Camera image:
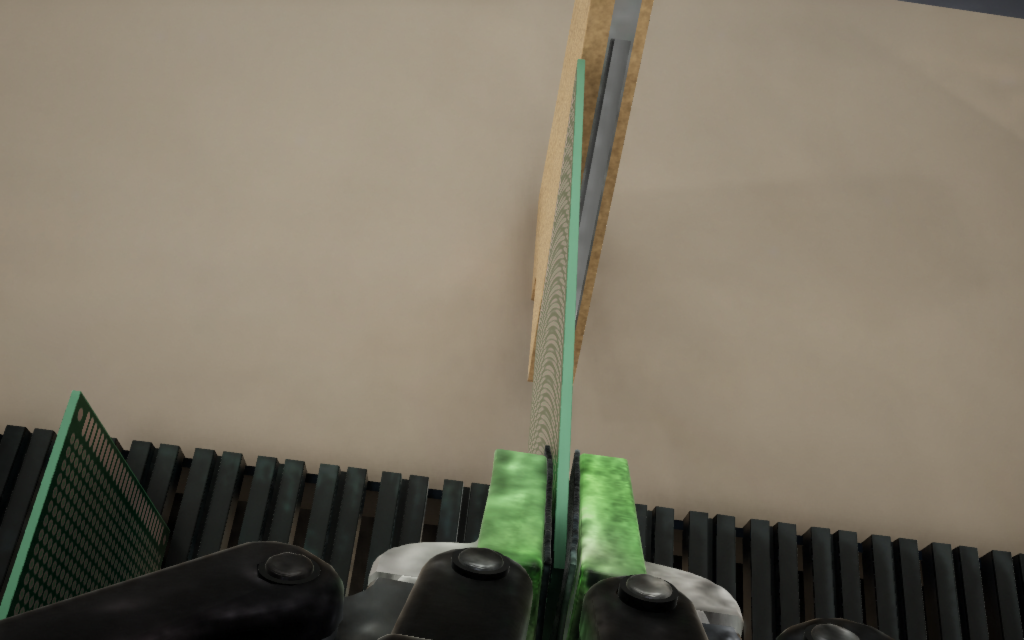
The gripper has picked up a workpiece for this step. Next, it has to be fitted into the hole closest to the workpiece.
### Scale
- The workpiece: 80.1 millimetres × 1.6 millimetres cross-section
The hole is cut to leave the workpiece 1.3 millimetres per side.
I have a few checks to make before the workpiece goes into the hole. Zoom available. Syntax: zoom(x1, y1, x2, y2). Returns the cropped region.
zoom(400, 0, 990, 590)
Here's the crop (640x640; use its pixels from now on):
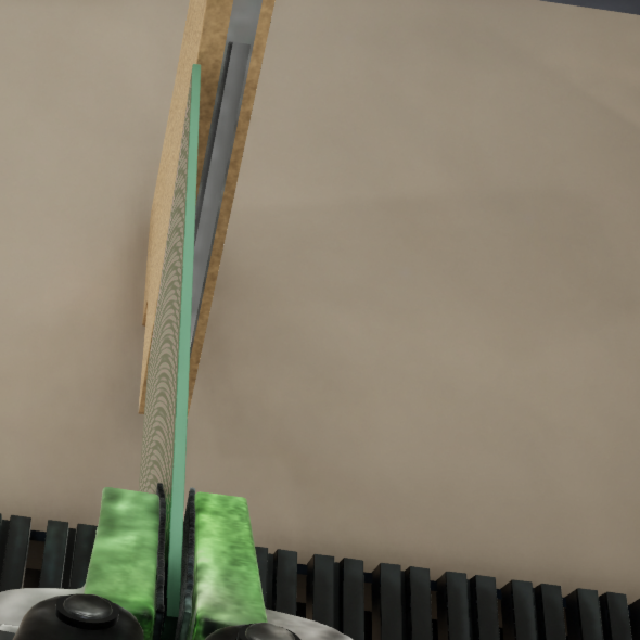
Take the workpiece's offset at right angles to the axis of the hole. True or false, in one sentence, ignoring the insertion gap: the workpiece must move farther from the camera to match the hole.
False, it must not move farther from the camera.
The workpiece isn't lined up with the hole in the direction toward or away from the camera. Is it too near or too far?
Too far
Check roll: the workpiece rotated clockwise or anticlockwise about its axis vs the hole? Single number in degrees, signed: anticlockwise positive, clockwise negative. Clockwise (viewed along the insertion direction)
1
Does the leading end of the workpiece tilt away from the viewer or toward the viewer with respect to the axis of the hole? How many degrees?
toward, 1 degree
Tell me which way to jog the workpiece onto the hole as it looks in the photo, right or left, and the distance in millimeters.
Right, 7.0 millimeters
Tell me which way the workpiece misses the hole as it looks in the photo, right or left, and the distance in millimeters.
Left, 7.0 millimeters
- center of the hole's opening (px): (205, 221)
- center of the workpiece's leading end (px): (171, 232)
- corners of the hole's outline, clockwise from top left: (228, 41), (250, 44), (187, 363), (169, 360)
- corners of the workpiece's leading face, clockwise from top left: (192, 63), (201, 64), (154, 366), (147, 365)
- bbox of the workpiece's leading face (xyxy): [147, 63, 201, 366]
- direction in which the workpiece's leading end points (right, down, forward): [0.07, -0.69, 0.72]
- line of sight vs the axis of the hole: 37 degrees
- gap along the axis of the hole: 1.4 mm
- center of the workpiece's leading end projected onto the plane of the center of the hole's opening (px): (171, 228)
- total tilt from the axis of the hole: 1 degree
